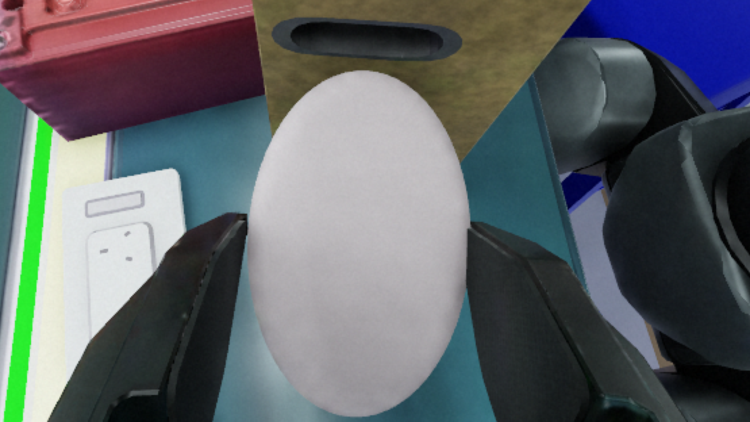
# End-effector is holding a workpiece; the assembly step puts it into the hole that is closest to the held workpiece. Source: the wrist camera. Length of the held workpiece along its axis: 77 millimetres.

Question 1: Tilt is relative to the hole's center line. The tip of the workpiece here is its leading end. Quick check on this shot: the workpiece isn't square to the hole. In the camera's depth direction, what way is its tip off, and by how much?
Toward the camera, 13°

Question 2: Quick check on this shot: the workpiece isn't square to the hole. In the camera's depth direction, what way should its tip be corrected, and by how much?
Away from the camera, 13°

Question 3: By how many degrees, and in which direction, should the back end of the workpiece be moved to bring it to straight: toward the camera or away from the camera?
13°, toward the camera
